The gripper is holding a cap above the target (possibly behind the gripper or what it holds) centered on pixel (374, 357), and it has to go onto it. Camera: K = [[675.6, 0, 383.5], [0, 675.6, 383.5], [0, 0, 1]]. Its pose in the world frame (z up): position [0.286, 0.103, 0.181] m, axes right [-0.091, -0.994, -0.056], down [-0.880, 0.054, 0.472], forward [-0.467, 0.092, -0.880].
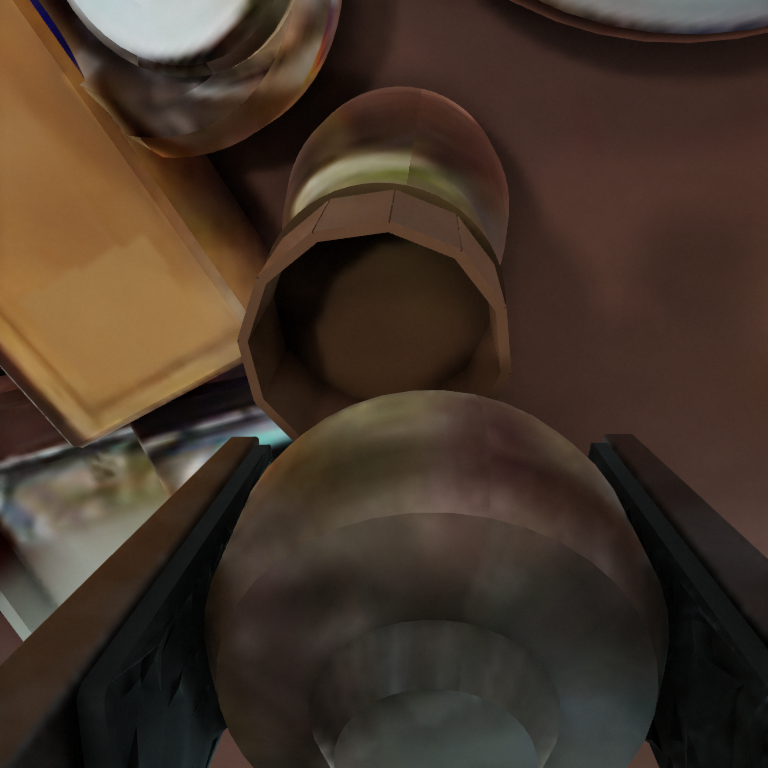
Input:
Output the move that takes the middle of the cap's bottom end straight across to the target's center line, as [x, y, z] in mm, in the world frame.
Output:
[14.0, 6.5, 0.0]
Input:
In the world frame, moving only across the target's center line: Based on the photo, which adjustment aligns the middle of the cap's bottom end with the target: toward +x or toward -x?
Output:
+x
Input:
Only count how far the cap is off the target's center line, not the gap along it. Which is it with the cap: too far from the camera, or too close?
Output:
Too far from the camera, 13.0 mm.
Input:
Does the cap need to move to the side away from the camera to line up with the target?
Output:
No
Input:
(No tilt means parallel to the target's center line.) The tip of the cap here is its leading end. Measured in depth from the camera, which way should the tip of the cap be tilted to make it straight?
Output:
Toward the camera
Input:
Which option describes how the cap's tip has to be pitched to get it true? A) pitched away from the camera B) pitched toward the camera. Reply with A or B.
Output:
B
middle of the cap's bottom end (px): (429, 555)
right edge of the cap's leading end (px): (614, 568)
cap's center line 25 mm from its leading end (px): (434, 752)
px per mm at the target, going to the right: 7.5
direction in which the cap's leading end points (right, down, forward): [0.05, -0.38, 0.92]
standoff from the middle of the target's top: 23.2 mm
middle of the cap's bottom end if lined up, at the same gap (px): (359, 454)
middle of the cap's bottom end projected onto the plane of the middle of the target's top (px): (429, 442)
